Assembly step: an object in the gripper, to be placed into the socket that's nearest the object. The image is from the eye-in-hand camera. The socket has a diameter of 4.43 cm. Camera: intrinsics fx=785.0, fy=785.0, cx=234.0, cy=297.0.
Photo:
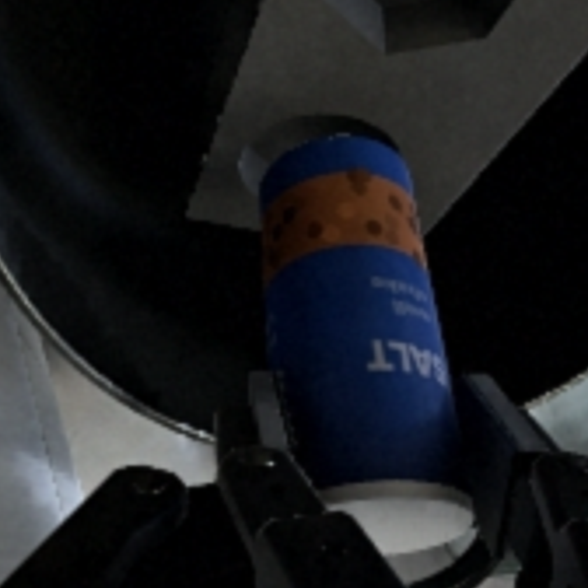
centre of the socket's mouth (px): (319, 168)
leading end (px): (333, 187)
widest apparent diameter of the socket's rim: 162 px
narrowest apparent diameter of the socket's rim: 99 px
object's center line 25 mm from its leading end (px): (343, 265)
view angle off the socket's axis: 52°
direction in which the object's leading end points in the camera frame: [-0.02, -0.83, 0.55]
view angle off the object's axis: 49°
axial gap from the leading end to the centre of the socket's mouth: 13.4 mm
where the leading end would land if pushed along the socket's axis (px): (332, 146)
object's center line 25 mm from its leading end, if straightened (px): (335, 270)

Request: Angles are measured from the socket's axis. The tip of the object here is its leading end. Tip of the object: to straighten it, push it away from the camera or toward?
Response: Toward

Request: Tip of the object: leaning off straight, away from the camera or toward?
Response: Away

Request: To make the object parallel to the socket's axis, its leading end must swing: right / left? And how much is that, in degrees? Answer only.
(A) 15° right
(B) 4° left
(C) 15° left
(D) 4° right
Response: D

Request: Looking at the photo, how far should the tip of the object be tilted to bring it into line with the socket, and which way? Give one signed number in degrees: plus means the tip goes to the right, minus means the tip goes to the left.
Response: 4°

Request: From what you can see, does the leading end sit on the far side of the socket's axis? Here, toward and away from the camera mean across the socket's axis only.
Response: no

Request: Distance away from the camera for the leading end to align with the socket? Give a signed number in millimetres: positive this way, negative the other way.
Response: 9.3
